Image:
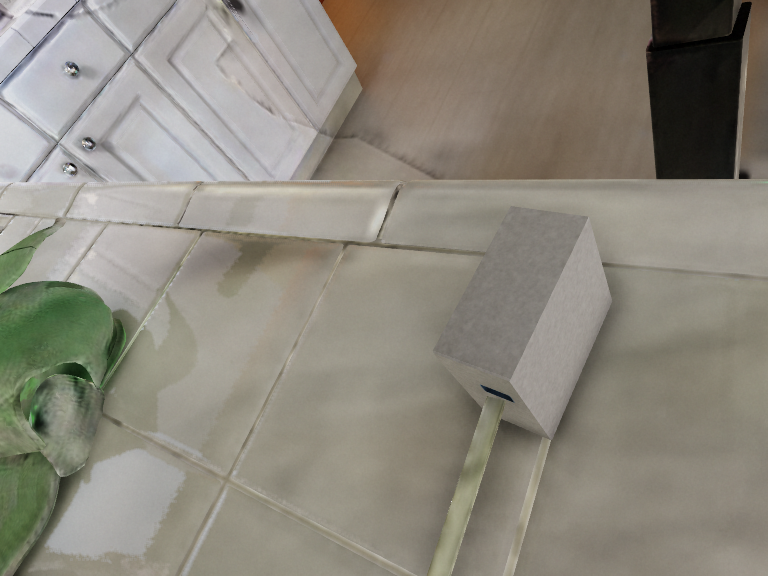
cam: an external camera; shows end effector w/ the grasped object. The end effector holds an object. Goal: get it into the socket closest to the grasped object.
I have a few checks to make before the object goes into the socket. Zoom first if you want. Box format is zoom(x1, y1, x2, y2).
zoom(390, 340, 540, 490)
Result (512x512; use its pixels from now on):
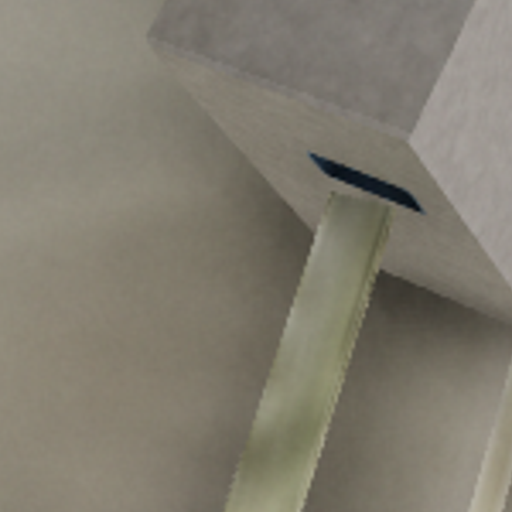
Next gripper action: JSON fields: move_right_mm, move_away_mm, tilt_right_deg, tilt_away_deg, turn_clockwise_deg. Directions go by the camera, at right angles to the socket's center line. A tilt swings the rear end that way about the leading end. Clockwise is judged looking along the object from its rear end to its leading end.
{"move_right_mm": -0.5, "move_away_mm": 0.0, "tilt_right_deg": -7, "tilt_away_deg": 6, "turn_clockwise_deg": -4}
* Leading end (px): (363, 202)
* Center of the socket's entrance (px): (365, 182)
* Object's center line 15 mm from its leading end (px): (302, 387)
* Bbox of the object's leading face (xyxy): [329, 190, 397, 213]
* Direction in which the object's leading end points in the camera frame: [0.39, -0.82, 0.41]
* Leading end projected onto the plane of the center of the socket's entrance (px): (371, 185)
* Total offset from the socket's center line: 0.5 mm
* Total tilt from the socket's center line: 9°
